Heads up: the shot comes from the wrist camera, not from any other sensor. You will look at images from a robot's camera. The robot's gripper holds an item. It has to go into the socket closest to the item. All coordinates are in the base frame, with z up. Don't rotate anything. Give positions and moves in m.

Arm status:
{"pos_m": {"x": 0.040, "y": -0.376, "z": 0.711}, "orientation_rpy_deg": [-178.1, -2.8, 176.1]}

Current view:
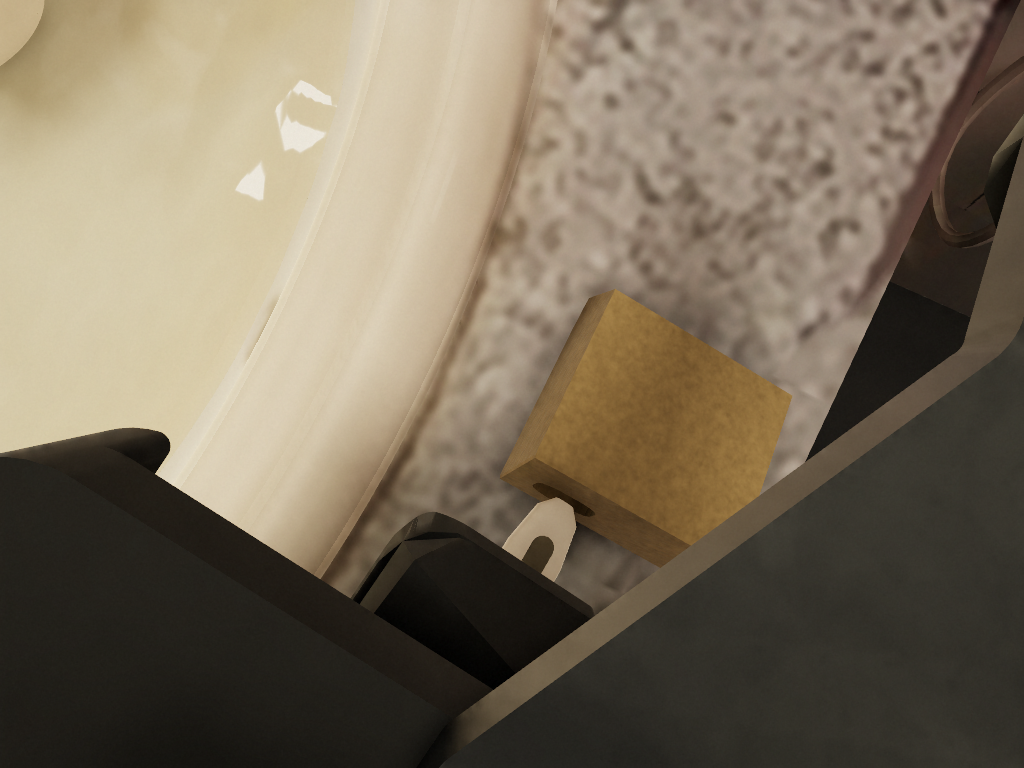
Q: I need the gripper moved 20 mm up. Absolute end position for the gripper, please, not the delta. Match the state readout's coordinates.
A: {"x": 0.040, "y": -0.376, "z": 0.731}
